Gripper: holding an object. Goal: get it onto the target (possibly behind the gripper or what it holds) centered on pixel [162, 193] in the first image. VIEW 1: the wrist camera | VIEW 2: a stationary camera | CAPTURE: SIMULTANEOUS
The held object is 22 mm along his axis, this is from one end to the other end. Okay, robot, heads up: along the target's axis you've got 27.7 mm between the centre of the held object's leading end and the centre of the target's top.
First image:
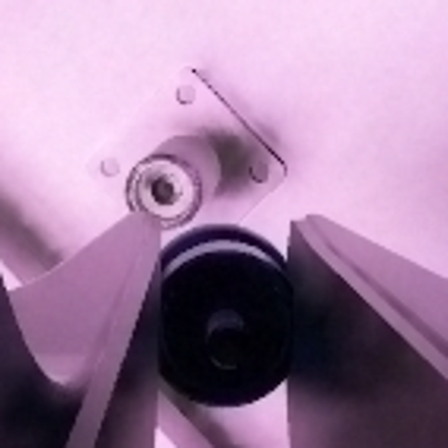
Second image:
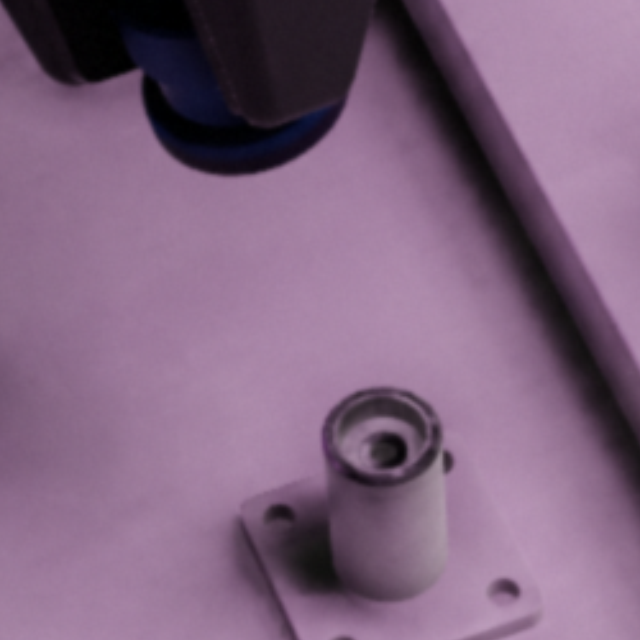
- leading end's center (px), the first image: (219, 299)
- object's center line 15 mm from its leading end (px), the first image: (226, 330)
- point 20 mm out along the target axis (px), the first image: (126, 231)
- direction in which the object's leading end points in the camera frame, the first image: [-0.07, 0.02, 1.00]
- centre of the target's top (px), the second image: (382, 432)
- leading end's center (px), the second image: (251, 97)
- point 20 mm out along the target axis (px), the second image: (370, 258)
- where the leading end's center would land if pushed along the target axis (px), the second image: (275, 346)
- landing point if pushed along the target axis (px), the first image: (254, 235)
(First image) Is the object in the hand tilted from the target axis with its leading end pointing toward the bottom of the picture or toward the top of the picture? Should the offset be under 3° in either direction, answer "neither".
down
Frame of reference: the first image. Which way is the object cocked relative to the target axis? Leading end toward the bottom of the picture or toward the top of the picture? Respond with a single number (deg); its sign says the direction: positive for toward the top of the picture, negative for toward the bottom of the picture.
-5
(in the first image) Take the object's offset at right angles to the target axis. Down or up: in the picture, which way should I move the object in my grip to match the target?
up
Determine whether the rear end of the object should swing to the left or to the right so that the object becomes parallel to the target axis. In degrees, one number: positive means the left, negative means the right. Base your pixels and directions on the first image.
10
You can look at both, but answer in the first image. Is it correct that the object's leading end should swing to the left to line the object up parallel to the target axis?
no
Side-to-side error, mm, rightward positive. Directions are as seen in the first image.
10 mm
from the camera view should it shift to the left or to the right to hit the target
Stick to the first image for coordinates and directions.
to the left
